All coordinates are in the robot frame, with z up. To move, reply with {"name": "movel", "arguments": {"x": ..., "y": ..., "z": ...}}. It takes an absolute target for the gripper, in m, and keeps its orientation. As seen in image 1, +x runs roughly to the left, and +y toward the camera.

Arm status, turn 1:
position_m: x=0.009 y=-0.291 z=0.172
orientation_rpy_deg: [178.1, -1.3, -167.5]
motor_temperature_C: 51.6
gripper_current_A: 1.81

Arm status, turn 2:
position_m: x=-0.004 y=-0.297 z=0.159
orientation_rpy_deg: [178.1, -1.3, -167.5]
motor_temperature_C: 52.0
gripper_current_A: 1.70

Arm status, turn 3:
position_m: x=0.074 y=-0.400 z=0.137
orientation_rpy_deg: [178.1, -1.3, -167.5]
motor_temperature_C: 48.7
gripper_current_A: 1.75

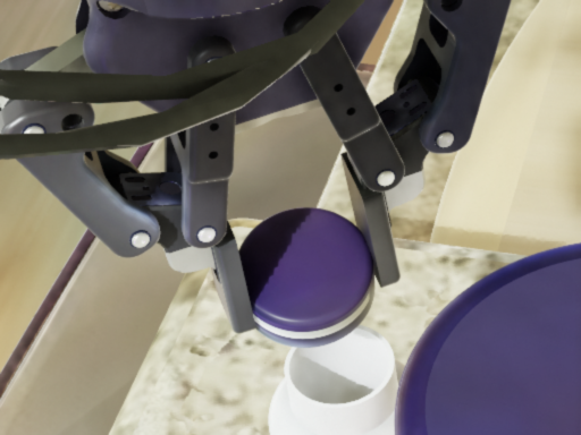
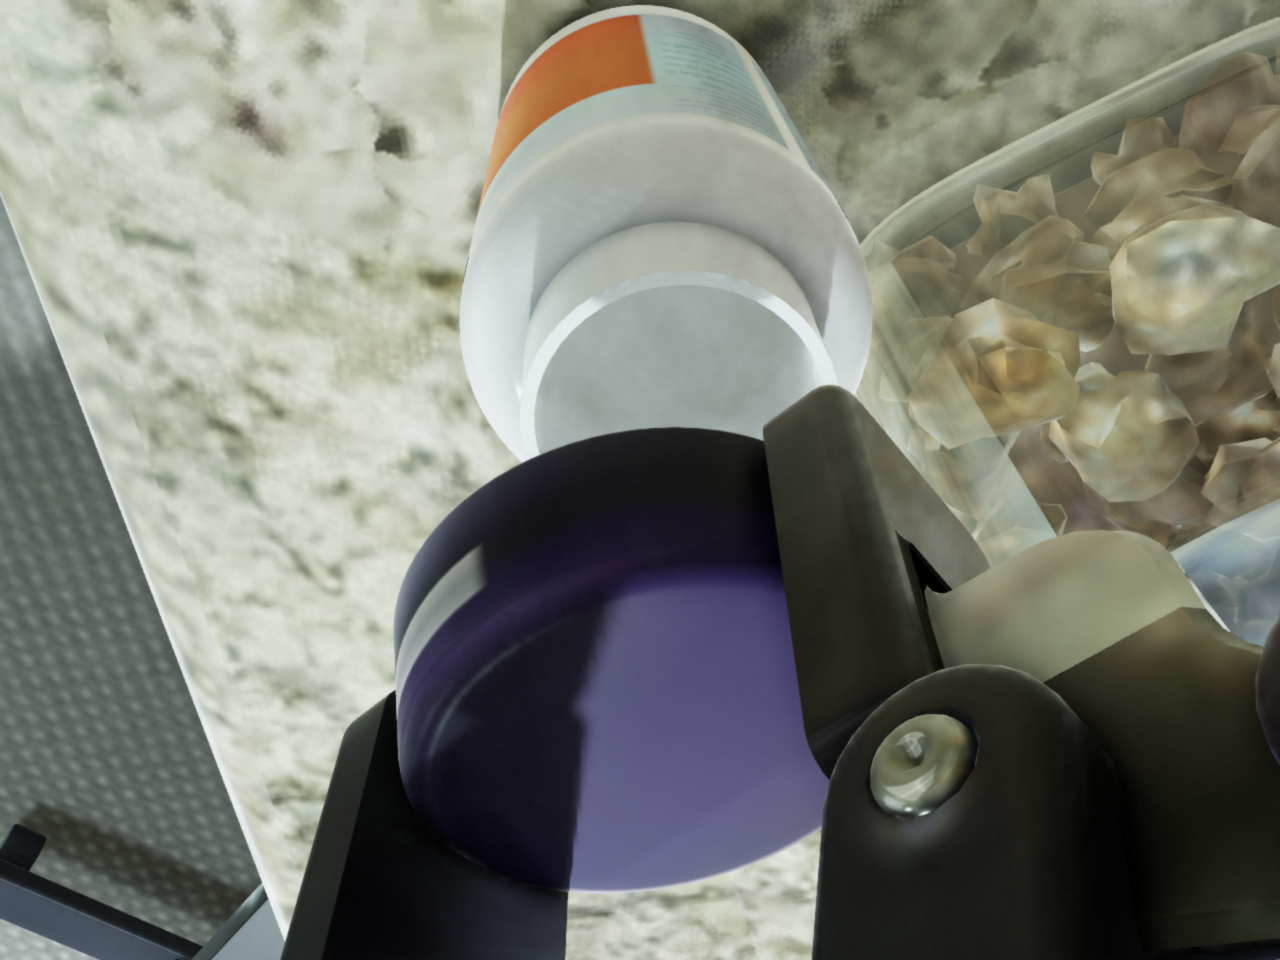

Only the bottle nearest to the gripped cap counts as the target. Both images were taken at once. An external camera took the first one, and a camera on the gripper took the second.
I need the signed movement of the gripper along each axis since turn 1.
x=0.065 y=-0.109 z=-0.035
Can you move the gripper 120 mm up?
{"name": "movel", "arguments": {"x": 0.074, "y": -0.400, "z": 0.257}}
